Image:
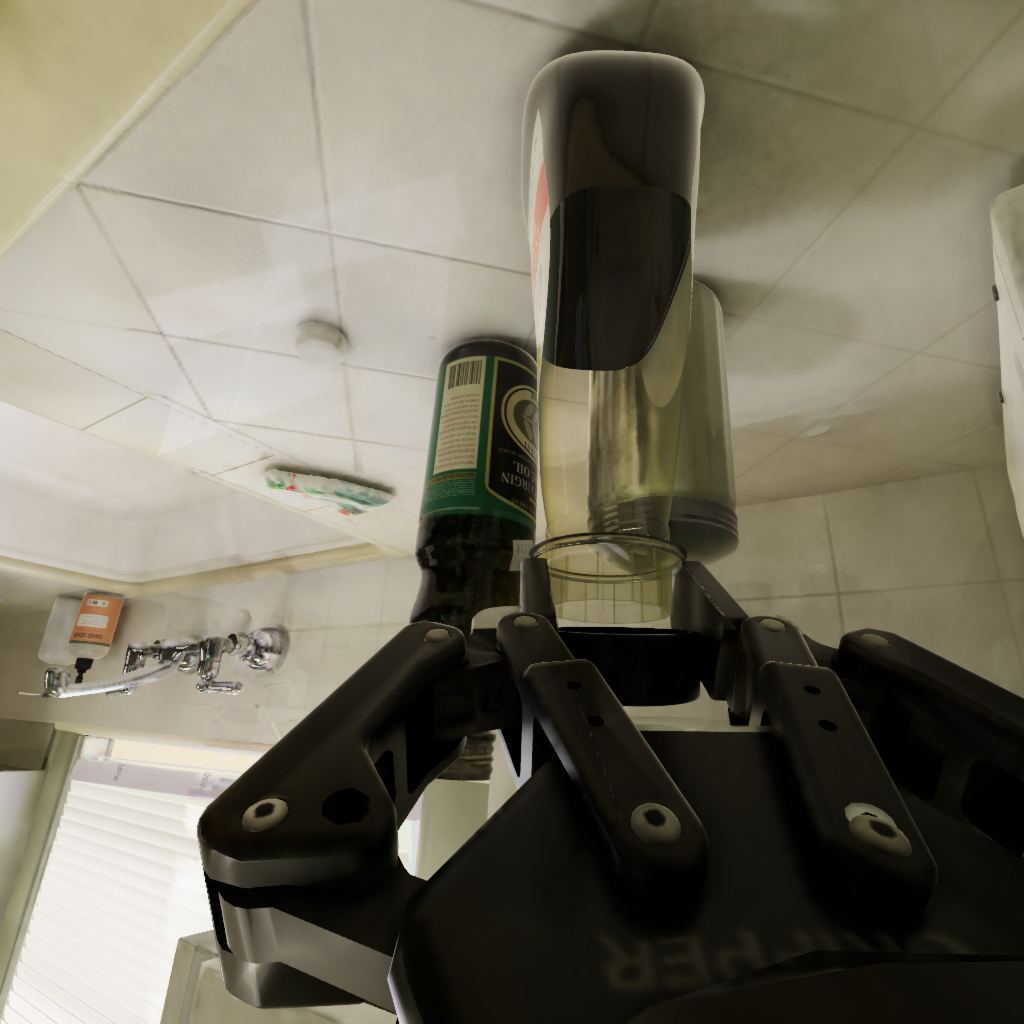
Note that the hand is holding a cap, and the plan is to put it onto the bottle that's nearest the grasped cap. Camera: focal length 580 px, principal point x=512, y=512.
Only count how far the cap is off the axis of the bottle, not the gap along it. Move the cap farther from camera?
Yes
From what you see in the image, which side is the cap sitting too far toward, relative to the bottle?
The right
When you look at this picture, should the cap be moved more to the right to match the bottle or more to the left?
left
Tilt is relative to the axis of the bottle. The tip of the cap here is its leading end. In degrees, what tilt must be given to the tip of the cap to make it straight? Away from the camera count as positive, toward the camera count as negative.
+12°
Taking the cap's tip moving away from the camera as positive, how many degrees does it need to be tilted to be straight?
12°
